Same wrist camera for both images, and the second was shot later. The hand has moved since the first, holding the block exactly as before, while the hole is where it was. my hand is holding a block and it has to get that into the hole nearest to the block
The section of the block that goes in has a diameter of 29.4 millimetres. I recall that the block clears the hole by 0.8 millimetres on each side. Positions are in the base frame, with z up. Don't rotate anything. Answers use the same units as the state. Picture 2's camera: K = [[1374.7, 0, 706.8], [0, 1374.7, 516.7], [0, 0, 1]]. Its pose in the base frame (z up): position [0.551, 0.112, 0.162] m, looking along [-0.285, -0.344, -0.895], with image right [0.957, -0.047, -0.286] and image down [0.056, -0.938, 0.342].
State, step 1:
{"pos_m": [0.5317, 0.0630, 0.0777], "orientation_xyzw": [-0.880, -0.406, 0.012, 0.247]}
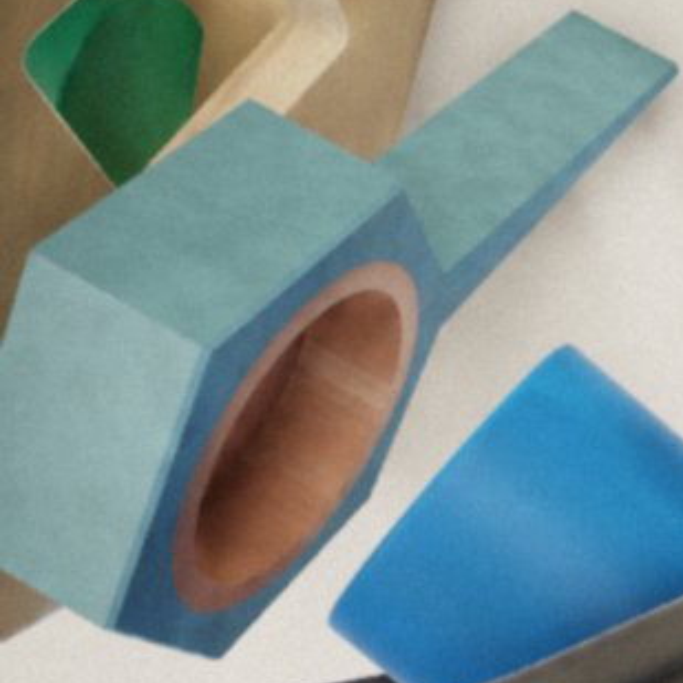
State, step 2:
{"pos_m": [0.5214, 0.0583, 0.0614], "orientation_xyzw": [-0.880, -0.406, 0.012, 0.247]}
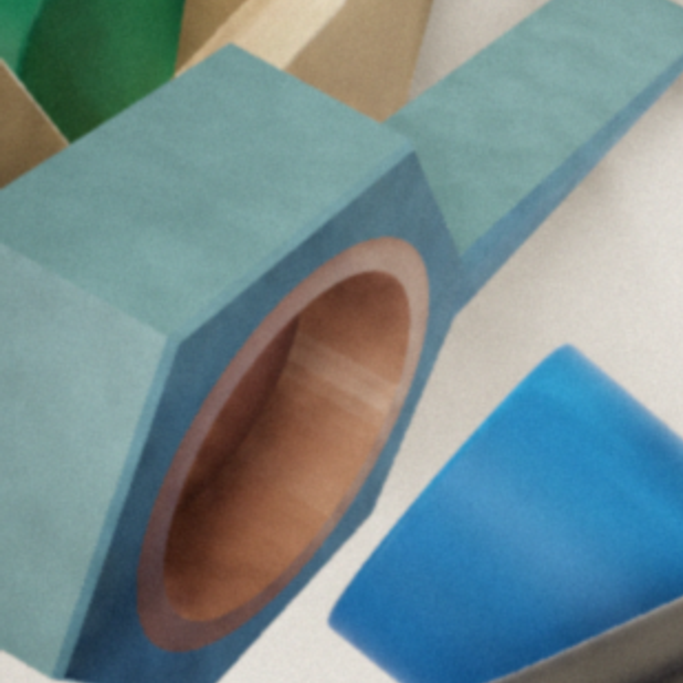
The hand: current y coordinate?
0.0583

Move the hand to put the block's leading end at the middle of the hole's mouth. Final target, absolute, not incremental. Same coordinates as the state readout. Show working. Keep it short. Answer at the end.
Now at [0.5214, 0.0583, 0.0614]
Move by [-0.0108, 0.0034, 0.0039]
x: 0.5214 - 0.0108 = 0.5106
y: 0.0583 + 0.0034 = 0.0617
z: 0.0614 + 0.0039 = 0.0653
Answer: [0.5106, 0.0617, 0.0653]

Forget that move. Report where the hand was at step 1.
[0.5317, 0.0630, 0.0777]
